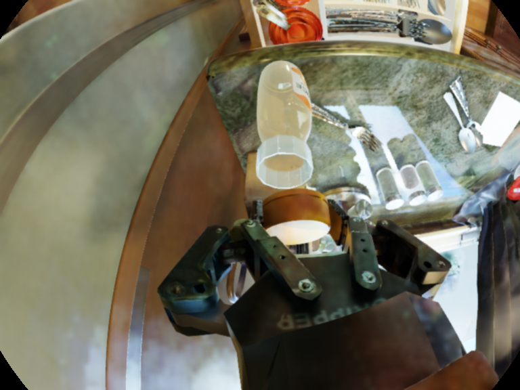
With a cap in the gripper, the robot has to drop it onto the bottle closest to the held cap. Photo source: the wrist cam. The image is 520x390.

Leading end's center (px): (293, 206)
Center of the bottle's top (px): (284, 172)
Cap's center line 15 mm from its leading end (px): (295, 223)
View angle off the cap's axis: 60.8 deg
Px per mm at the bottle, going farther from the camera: 0.8
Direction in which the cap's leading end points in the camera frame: [-0.01, -0.84, 0.54]
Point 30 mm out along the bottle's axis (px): (285, 203)
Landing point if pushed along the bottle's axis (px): (292, 179)
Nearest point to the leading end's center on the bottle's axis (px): (285, 200)
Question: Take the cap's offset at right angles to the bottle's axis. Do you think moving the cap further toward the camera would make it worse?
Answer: No
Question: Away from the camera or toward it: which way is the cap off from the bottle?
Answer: away
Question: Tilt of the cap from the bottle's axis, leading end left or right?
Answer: Left
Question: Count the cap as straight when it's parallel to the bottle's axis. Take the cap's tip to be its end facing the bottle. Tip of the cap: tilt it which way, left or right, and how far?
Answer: 3.0° to the right
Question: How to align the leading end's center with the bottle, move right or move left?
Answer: Left
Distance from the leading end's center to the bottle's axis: 12.1 mm
